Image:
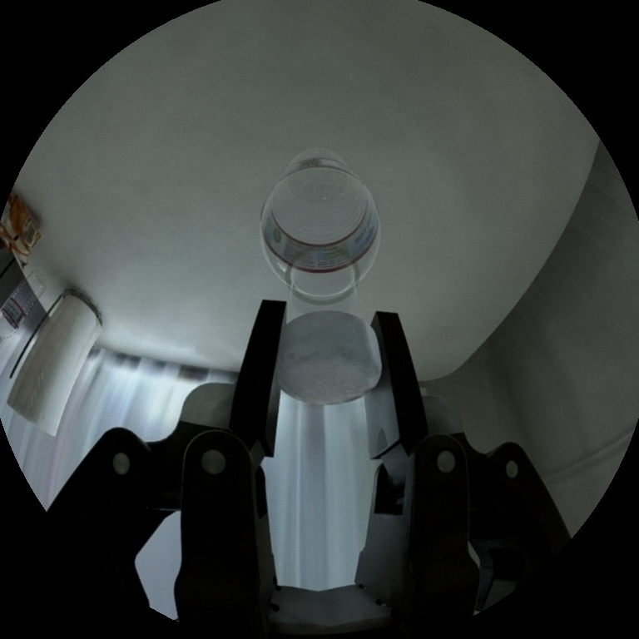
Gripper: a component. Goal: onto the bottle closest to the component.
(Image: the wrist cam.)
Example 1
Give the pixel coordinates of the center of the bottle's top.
(323, 296)
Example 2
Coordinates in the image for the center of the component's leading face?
(327, 347)
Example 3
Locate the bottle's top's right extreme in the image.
(356, 294)
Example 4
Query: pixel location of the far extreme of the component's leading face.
(328, 376)
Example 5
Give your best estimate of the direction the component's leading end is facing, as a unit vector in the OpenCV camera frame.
[0.00, -0.67, 0.74]
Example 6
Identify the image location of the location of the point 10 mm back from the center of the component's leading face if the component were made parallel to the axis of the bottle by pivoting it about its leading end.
(328, 379)
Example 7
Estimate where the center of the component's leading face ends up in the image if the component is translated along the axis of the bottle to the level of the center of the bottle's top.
(324, 299)
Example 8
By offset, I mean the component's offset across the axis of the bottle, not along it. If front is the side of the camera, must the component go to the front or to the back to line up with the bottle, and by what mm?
To the front, 1.6 mm.
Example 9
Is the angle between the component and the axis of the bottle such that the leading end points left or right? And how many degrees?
0.9 degrees right
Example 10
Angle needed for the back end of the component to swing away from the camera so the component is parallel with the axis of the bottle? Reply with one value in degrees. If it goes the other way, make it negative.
5.1
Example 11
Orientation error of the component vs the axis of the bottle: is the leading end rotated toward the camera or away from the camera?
away
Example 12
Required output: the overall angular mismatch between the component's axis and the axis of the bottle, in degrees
5.2
